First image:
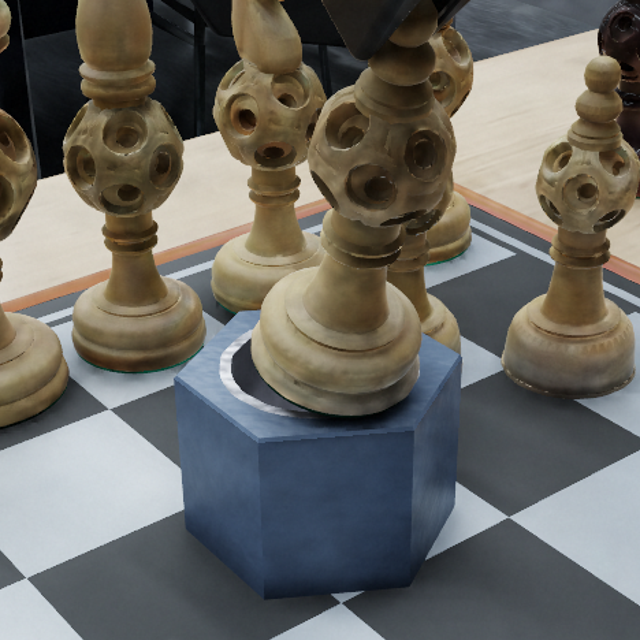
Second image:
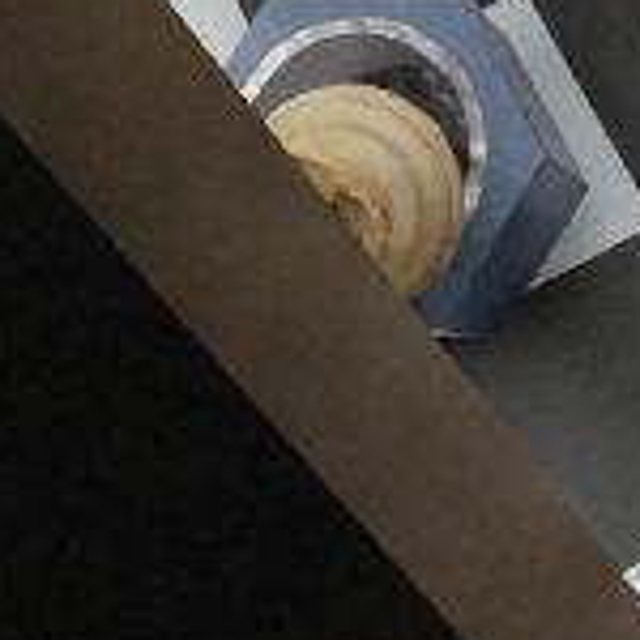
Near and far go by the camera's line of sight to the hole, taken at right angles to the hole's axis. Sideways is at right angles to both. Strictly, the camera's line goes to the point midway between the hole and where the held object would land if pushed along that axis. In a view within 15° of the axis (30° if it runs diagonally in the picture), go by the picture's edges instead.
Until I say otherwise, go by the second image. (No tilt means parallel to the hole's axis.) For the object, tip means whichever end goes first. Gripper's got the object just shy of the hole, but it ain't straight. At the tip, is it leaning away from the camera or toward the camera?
Away

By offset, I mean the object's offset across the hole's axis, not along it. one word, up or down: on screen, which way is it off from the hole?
down

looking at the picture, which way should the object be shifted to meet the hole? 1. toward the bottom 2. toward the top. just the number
2

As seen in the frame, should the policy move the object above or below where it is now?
Above

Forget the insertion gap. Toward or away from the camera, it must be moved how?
Away from the camera

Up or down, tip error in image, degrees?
Up 10°

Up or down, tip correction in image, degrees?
Down 10°
